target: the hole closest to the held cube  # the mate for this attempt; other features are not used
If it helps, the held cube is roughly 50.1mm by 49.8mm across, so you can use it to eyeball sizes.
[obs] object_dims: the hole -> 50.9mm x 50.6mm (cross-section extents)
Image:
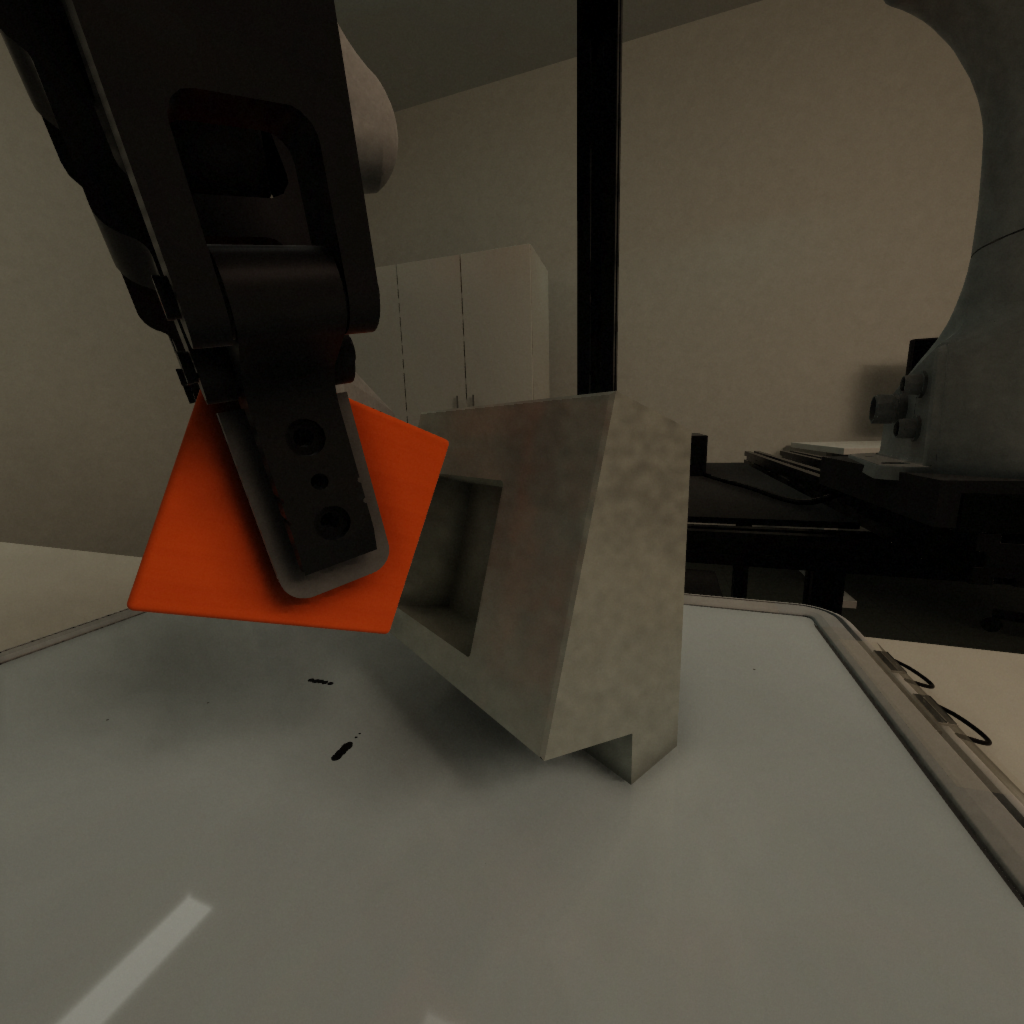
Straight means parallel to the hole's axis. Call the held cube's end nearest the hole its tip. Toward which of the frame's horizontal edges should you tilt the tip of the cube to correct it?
Toward the top edge
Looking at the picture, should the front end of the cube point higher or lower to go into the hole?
higher
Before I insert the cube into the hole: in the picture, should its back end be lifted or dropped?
Dropped
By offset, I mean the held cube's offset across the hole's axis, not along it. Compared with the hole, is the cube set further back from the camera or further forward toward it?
Further forward
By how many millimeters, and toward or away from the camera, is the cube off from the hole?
2.9 mm toward the camera.
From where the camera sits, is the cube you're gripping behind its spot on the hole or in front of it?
In front
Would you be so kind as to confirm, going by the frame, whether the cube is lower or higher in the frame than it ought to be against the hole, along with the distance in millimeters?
Higher, 7.5 mm
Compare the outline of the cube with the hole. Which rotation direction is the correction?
Counterclockwise
